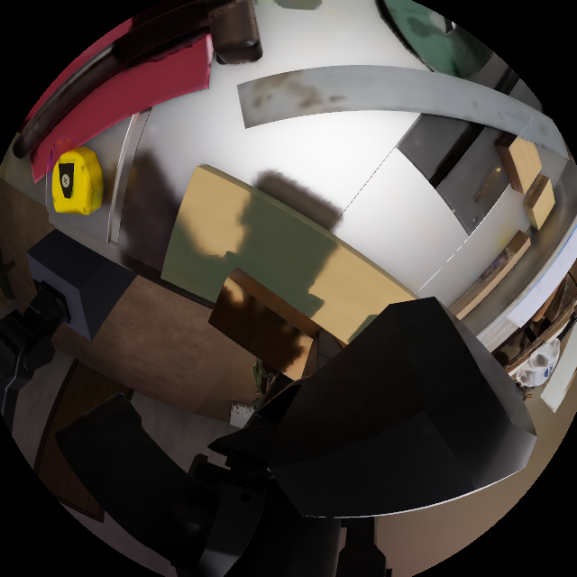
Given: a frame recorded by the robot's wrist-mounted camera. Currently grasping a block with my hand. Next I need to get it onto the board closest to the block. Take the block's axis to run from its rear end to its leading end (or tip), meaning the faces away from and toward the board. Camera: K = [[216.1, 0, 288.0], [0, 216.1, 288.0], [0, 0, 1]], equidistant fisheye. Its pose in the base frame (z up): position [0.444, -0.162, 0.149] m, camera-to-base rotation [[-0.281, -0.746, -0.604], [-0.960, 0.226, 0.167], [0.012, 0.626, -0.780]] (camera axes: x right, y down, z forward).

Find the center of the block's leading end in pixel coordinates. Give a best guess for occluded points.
[281, 326]
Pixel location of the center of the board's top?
[314, 297]
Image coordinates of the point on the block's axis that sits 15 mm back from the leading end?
[273, 339]
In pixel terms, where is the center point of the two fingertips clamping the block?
[305, 354]
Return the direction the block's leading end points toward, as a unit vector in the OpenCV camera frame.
[0.28, -0.42, 0.86]
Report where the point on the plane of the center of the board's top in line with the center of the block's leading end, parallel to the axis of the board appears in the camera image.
[281, 295]
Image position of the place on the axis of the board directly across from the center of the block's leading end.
[318, 328]
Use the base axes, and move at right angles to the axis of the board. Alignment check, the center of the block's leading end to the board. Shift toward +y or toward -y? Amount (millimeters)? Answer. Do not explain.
-y, 24.5 mm
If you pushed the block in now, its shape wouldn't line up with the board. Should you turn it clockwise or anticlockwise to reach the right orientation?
Turn it clockwise.
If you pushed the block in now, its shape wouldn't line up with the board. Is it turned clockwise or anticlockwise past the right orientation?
It's turned anticlockwise past it.
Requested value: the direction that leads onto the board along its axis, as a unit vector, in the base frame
[0.00, 0.00, -1.00]
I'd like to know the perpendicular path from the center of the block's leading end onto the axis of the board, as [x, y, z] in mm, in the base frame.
[-10.4, -24.5, 0.0]
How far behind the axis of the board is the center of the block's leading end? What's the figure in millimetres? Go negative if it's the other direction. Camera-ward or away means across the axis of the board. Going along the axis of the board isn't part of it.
-5.3
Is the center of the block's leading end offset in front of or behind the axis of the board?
In front
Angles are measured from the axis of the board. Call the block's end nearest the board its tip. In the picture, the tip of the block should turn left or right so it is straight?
left
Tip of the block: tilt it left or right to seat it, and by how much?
Left by 16°
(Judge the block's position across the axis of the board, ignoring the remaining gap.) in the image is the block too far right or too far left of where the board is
too far left
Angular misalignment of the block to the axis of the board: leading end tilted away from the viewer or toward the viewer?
Away
